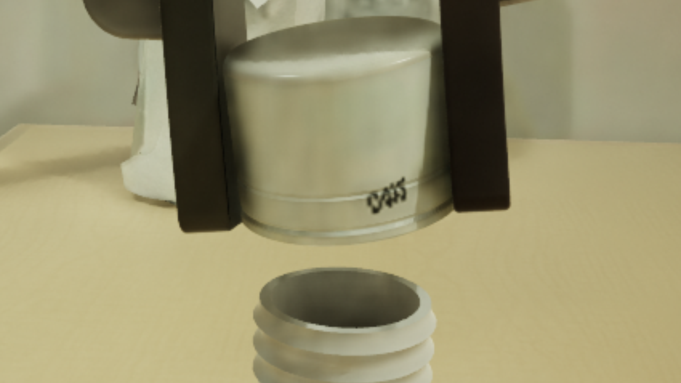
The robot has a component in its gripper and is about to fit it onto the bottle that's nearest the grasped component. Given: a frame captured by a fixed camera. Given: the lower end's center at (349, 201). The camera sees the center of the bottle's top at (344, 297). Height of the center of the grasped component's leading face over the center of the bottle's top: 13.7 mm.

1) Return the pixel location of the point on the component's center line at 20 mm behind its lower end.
(335, 65)

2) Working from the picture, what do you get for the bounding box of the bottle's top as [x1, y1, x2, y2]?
[258, 266, 432, 333]

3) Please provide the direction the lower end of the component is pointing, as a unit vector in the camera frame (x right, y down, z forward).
[0.15, 0.90, 0.41]

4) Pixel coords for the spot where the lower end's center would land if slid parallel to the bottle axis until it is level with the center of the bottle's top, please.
(345, 289)

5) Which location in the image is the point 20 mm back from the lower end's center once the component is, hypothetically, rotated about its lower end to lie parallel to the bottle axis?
(355, 62)

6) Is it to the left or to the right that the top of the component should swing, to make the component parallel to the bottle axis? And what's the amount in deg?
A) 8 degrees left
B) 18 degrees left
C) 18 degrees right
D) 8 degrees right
D

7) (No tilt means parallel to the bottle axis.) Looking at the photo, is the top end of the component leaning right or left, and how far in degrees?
Left, 8°

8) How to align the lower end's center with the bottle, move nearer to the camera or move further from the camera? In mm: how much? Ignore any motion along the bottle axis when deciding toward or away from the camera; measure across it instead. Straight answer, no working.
Nearer, 3.3 mm

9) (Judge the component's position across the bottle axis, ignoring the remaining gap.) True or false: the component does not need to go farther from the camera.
True

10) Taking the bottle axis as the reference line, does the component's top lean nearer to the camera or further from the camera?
Nearer

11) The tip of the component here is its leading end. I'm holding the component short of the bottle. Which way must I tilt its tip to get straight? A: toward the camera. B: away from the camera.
A
